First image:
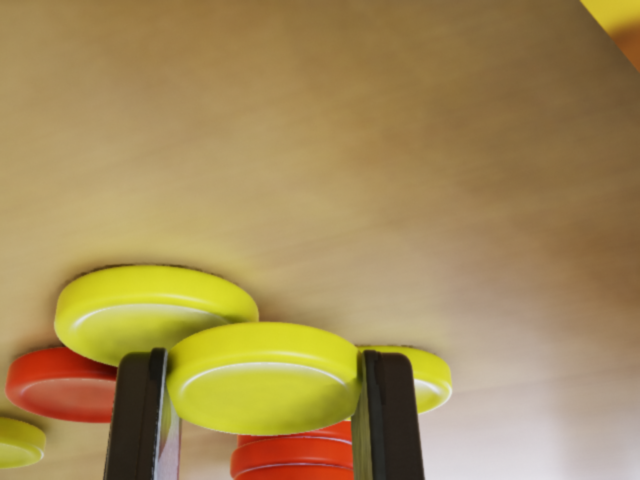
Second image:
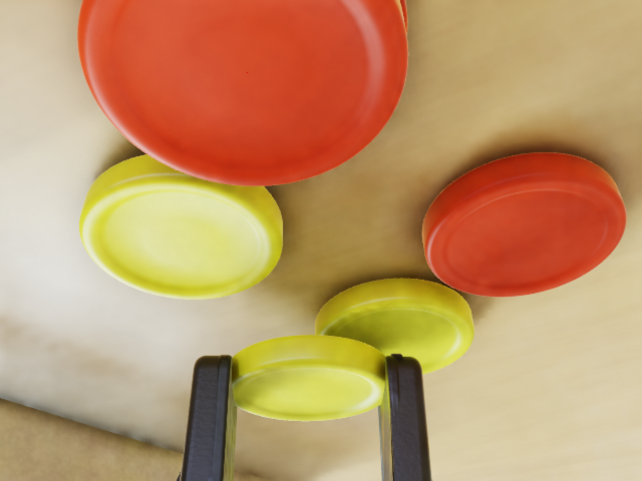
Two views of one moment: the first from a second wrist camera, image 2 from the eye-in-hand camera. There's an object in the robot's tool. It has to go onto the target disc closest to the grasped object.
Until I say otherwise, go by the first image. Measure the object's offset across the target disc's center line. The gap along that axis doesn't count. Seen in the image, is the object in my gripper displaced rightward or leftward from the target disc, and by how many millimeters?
Rightward, 17 mm
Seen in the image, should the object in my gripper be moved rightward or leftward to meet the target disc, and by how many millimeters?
Leftward, 17 mm
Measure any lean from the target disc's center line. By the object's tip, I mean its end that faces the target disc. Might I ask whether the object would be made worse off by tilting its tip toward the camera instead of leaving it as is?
No
